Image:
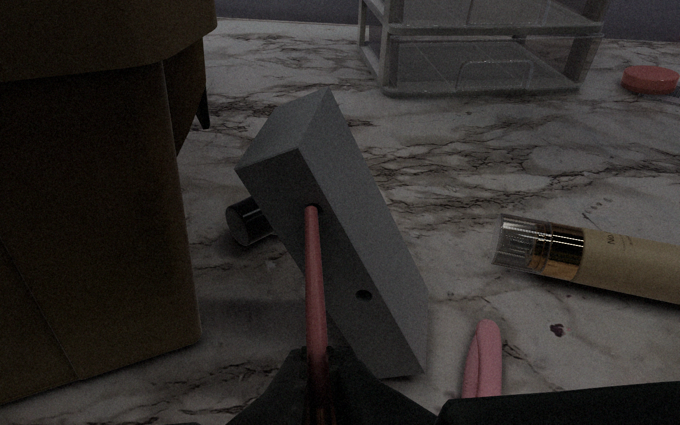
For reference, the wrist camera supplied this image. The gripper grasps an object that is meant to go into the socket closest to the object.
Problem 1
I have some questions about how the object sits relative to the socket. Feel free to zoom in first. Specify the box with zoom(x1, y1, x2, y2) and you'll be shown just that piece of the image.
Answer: zoom(240, 150, 380, 290)
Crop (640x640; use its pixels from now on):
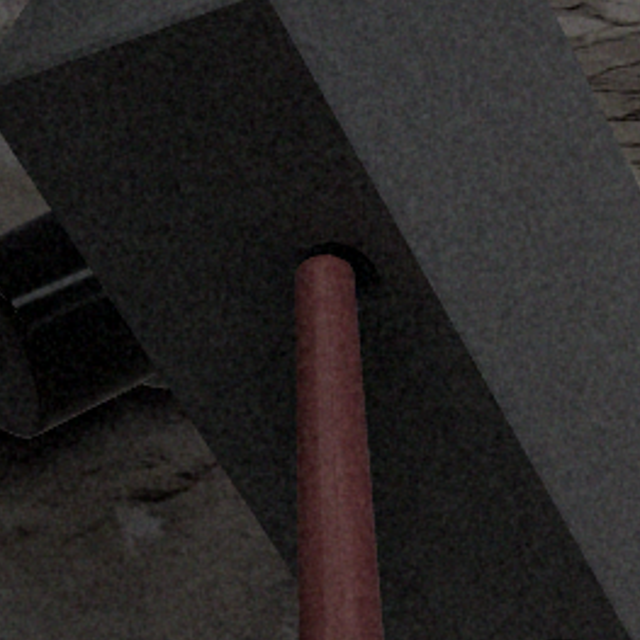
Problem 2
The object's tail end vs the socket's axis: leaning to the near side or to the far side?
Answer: far side
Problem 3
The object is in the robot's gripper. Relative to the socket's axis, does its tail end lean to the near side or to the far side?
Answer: far side
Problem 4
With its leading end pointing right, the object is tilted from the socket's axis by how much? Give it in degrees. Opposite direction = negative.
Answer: -19.5
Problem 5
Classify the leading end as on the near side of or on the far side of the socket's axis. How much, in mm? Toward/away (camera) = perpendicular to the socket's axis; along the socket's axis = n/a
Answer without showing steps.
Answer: near side, 3.1 mm
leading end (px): (324,266)
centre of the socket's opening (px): (336,278)
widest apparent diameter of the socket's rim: 89 px
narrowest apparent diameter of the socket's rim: 68 px
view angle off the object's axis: 57.5°
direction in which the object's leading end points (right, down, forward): [-0.07, -0.85, 0.53]
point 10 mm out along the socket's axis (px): (308,353)
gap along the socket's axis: 3.0 mm
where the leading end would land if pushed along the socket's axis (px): (332,244)
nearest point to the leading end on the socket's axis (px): (328,300)
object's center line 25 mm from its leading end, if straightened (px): (244,473)
